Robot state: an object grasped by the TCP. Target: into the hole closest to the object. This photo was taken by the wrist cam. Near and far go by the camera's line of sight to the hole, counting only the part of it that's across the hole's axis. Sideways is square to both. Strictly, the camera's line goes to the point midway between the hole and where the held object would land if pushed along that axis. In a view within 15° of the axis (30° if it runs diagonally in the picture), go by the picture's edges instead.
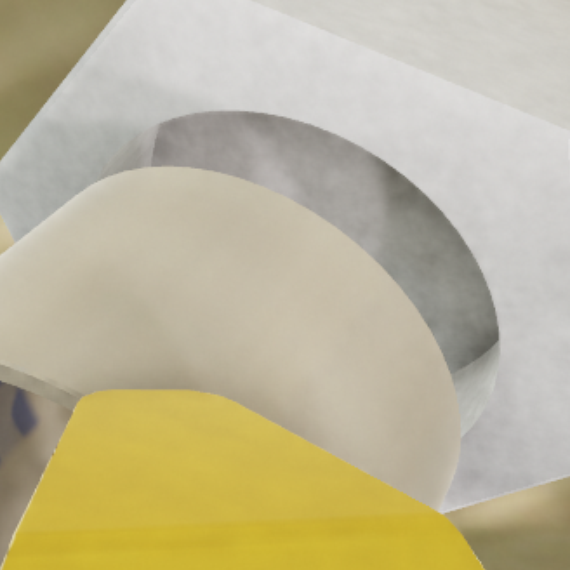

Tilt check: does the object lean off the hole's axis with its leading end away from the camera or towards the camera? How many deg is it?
1 degree away
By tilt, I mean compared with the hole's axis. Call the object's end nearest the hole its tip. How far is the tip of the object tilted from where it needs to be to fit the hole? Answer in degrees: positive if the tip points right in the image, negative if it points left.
+4°
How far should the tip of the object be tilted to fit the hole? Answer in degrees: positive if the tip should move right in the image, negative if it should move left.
-4°
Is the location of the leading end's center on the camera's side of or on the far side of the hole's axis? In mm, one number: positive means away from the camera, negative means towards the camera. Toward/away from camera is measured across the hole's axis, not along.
-0.1
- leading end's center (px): (231, 383)
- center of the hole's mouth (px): (275, 319)
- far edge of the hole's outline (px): (204, 429)
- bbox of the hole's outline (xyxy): [82, 111, 498, 474]
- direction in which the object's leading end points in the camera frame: [0.46, -0.60, 0.65]
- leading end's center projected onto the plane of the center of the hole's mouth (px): (273, 318)
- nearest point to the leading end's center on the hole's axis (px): (233, 384)
